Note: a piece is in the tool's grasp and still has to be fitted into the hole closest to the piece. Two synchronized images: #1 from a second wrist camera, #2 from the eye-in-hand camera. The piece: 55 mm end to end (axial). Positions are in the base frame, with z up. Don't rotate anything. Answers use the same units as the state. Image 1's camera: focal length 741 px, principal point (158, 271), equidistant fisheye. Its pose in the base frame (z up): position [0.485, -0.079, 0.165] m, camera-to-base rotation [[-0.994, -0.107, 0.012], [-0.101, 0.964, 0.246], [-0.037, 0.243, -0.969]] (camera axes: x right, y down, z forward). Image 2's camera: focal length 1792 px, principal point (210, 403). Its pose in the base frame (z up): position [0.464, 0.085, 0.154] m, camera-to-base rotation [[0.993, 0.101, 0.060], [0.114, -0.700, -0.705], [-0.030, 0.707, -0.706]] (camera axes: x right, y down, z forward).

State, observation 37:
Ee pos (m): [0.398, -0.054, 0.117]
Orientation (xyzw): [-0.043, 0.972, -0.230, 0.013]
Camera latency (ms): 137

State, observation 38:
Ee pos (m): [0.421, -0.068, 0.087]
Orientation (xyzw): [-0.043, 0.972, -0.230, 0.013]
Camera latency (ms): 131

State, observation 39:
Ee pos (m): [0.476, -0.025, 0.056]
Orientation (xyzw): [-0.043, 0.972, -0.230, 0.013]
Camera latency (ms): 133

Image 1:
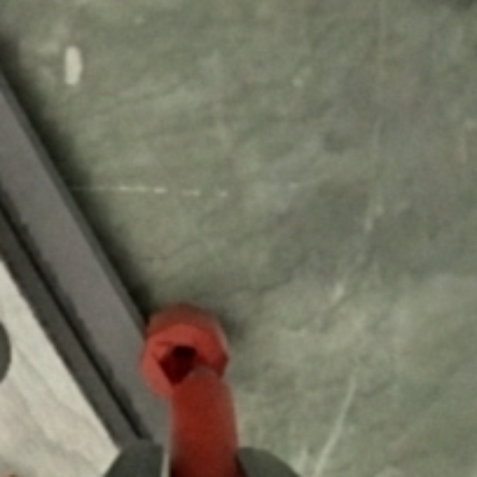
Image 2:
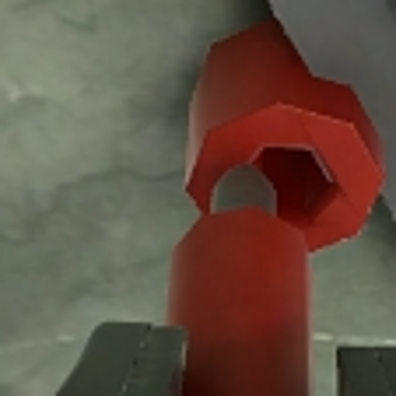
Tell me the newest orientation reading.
[-0.043, 0.972, -0.230, 0.013]

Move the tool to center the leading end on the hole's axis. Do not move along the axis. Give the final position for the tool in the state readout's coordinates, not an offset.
[0.480, -0.026, 0.056]
